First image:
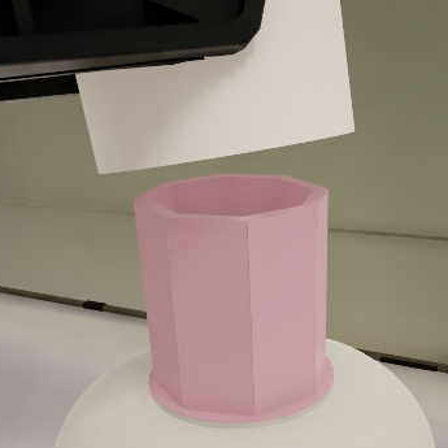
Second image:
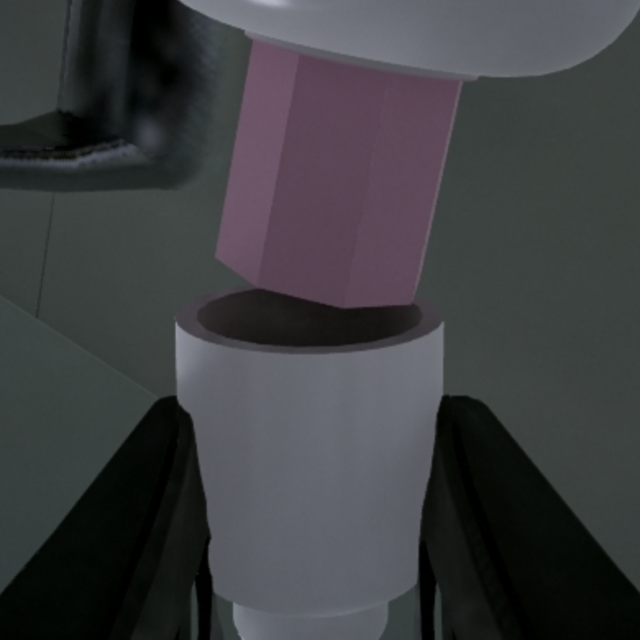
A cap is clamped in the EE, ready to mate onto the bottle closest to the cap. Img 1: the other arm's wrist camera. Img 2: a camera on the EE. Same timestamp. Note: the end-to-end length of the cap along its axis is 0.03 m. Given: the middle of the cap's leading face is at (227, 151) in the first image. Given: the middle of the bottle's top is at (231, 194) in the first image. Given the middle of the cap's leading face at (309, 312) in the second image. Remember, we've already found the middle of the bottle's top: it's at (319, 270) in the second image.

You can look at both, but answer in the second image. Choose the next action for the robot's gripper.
Tilt the cap's rear end 10.8° to the left and 3.4° further from the camera, pivoting on its leading end. Then guide it straight on.
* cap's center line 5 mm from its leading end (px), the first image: (217, 94)
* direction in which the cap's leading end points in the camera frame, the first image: [0.15, 0.93, 0.33]
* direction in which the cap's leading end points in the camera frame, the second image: [0.00, -0.99, -0.14]
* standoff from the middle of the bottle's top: 4.0 mm
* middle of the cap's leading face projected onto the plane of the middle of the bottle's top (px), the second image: (317, 270)
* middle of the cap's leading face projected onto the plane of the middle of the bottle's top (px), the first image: (229, 194)
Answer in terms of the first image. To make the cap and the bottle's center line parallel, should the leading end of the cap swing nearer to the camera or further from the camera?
further
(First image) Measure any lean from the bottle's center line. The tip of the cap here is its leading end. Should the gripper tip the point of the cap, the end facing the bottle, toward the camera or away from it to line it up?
Away from it
